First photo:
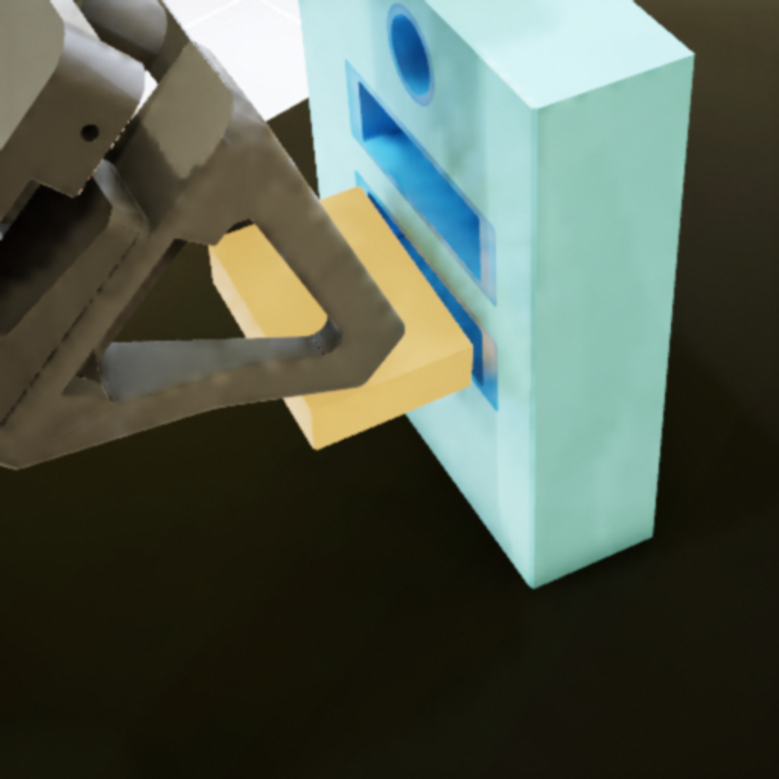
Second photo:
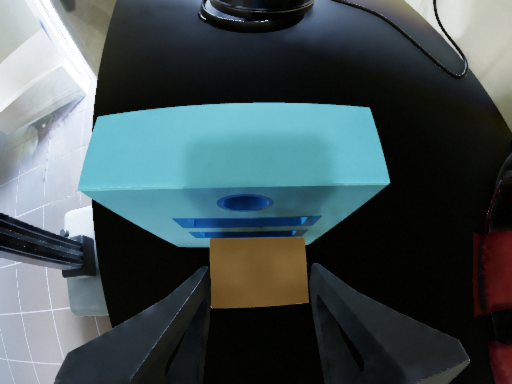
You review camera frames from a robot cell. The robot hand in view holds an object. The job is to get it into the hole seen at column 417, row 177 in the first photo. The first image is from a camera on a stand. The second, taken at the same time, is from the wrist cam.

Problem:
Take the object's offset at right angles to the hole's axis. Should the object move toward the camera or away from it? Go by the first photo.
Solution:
toward
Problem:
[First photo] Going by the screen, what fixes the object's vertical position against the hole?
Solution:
Bring it higher
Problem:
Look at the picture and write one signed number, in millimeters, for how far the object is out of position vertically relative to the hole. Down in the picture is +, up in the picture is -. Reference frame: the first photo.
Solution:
+19.1 mm
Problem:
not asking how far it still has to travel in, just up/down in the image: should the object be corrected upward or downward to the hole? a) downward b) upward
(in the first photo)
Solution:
b
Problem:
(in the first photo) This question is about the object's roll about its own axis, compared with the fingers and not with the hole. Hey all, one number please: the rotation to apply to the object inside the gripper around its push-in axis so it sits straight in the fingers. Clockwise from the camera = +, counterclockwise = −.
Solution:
-9°
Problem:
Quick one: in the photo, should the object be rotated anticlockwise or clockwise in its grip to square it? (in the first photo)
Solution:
It should be rotated anticlockwise in its grip.
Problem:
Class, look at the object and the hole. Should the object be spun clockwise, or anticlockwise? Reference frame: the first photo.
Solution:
anticlockwise
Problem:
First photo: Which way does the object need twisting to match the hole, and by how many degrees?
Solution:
Counterclockwise, 8°
